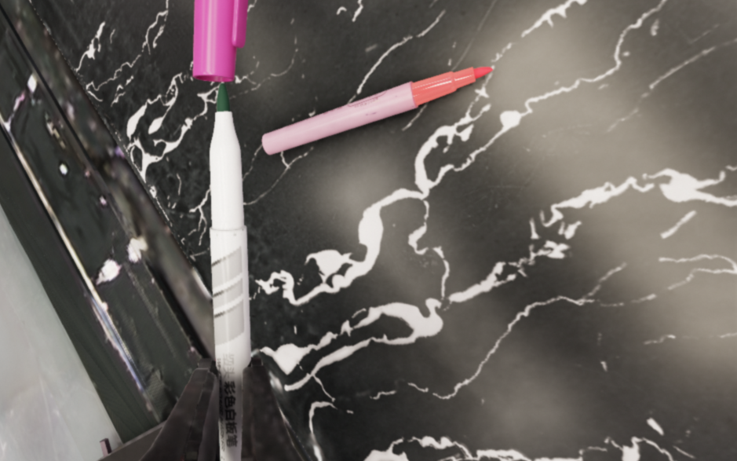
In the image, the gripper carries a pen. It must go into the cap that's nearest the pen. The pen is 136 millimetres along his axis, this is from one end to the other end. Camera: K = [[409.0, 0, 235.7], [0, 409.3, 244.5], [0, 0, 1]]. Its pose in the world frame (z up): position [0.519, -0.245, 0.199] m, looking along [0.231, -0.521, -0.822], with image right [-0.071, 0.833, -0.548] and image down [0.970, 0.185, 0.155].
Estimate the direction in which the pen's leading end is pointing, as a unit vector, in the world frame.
[-0.99, -0.09, 0.05]
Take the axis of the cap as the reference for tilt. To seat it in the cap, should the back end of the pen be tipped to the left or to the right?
left
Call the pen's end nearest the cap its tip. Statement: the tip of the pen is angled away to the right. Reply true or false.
false
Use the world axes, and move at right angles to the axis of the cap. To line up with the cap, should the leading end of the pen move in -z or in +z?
-z
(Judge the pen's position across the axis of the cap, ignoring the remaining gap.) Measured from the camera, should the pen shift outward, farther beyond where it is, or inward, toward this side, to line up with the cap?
Outward
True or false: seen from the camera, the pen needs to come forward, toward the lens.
False
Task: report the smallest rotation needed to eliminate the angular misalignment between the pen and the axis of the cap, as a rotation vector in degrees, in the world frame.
[0, -2, -5]
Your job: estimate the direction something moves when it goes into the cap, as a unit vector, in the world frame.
[-1.00, 0.00, 0.01]
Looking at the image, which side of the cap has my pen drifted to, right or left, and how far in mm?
Right, 2.3 mm
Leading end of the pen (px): [222, 83]
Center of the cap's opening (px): [213, 78]
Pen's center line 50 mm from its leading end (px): [230, 276]
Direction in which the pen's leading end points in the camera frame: [-0.03, -0.97, -0.22]
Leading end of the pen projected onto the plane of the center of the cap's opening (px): [222, 75]
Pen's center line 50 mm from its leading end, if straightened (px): [212, 275]
